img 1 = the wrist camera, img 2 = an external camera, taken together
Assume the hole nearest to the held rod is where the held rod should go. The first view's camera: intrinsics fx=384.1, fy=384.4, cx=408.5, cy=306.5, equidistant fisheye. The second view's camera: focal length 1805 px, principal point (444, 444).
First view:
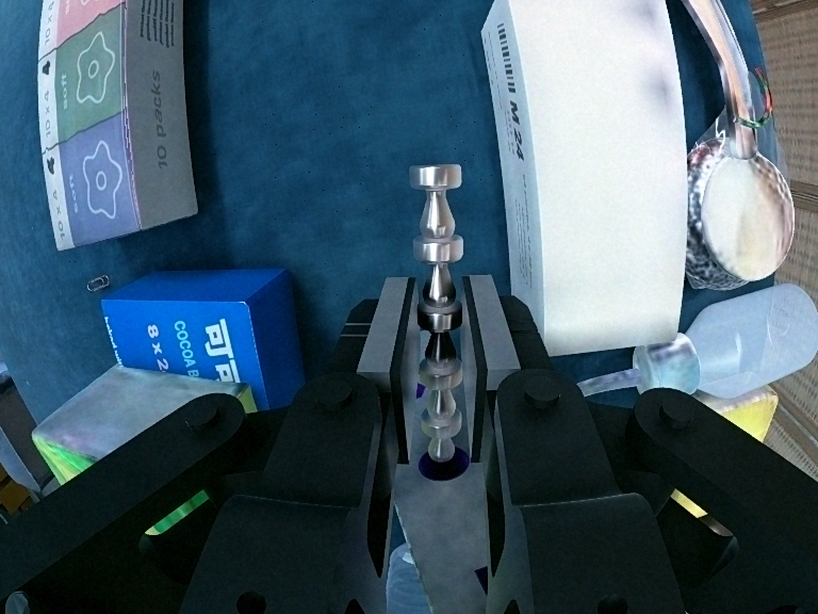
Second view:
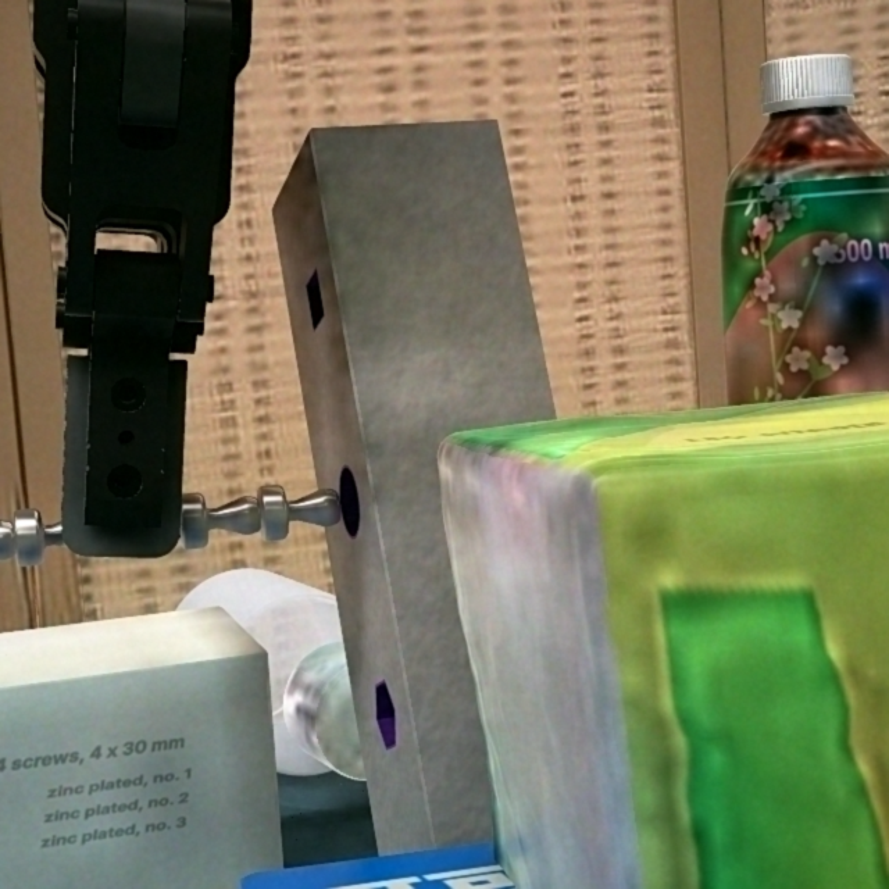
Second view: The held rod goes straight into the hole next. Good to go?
Not yet. Swing the held rod's rear end 6 degrees to the near side, pivoting on its leading end. Then slide it straight in.
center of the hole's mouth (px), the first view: (443, 462)
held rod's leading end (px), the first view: (441, 456)
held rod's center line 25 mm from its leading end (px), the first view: (441, 385)
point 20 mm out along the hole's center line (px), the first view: (435, 409)
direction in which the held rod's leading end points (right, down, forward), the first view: [0.05, 0.93, 0.36]
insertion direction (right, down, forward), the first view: [0.16, 0.92, 0.35]
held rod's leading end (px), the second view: (338, 506)
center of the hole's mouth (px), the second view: (349, 502)
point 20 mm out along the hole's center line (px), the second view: (251, 513)
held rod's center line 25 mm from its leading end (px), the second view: (213, 518)
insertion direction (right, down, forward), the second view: [0.95, -0.10, 0.31]
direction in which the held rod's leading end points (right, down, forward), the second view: [0.97, -0.09, 0.20]
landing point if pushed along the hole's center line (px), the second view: (350, 504)
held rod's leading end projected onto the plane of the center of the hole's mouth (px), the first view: (442, 461)
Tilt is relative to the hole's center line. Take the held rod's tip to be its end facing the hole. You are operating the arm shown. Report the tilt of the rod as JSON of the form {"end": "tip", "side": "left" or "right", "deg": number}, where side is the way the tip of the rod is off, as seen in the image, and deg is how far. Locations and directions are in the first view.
{"end": "tip", "side": "left", "deg": 6}
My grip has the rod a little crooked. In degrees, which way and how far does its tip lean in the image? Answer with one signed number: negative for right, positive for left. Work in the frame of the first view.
6°
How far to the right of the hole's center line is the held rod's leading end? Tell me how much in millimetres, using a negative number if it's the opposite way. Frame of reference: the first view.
-0.3
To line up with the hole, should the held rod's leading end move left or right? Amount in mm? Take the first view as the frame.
0.3 mm right
